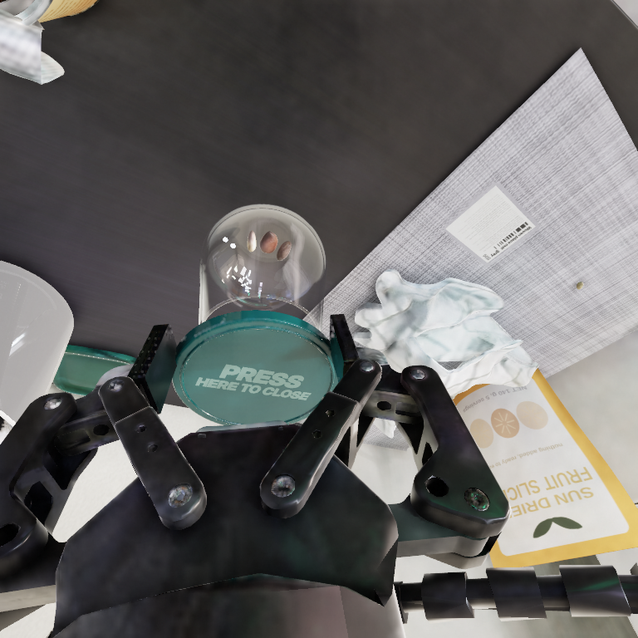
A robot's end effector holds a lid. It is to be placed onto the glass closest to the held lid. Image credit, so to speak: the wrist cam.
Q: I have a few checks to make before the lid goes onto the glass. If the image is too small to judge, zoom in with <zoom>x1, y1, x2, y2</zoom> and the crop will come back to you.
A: <zoom>140, 190, 390, 440</zoom>
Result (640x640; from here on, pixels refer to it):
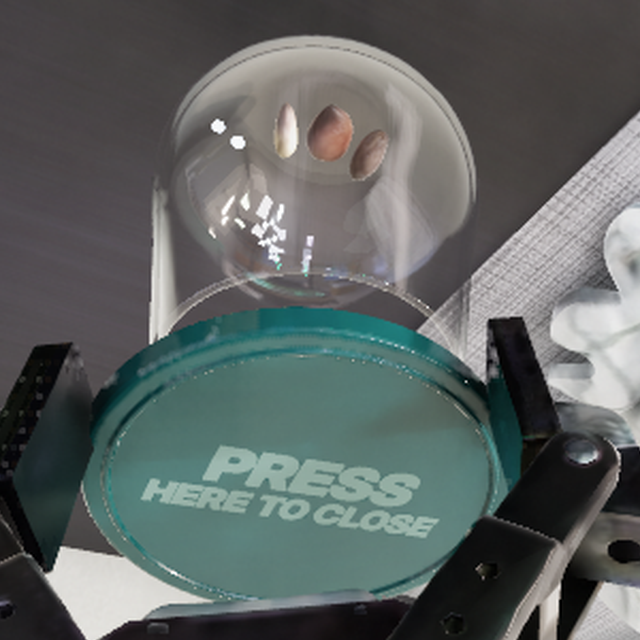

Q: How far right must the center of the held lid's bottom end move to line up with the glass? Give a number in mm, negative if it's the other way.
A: 1

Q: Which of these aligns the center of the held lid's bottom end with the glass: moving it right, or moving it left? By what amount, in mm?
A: 1 mm right

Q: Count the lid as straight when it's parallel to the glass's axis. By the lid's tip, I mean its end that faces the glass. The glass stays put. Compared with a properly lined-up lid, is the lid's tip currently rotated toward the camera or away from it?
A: The tip is rotated 6° away from the camera.

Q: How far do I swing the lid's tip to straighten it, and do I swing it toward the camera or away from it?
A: 6°, toward the camera

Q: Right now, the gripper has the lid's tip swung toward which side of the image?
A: Left

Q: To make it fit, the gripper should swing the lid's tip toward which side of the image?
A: Right

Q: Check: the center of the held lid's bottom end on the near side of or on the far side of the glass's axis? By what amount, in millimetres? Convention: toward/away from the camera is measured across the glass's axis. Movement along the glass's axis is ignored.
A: 0 mm
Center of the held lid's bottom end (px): (302, 468)
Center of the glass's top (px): (310, 384)
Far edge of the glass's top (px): (304, 475)
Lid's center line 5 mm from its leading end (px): (302, 487)
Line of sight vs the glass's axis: 49 degrees
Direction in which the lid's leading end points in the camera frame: [-0.11, -0.64, 0.76]
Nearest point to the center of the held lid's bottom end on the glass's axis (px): (304, 470)
